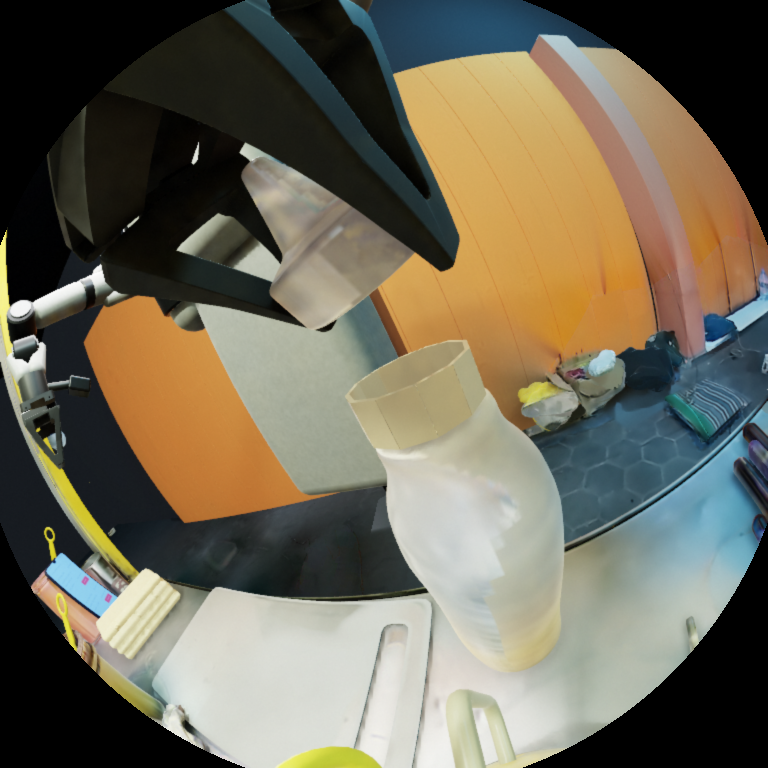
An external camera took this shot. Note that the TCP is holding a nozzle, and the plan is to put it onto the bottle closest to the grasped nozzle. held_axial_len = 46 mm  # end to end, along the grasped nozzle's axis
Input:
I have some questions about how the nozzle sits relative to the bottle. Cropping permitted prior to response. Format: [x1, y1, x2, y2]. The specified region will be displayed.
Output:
[160, 160, 560, 560]
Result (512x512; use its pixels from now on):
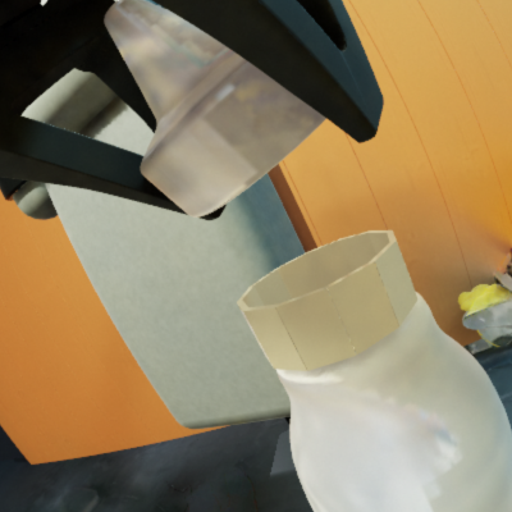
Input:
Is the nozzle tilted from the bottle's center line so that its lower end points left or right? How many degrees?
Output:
Right, 15°
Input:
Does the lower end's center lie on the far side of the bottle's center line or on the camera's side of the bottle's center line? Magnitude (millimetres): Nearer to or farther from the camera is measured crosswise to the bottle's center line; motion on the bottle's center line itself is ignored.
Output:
Camera's side, 0.9 mm
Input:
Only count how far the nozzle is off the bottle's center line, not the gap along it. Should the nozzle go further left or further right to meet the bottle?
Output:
left
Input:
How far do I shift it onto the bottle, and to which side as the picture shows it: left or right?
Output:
1.3 mm to the left
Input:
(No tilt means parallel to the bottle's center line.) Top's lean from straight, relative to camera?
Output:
18° toward the camera.
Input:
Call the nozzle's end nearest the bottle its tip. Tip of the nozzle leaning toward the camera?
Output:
No
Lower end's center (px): (265, 147)
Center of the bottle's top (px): (315, 265)
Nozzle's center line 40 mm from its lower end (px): (140, 15)
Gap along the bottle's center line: 28.2 mm
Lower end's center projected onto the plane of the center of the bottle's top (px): (320, 264)
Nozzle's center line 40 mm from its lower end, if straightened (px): (193, 5)
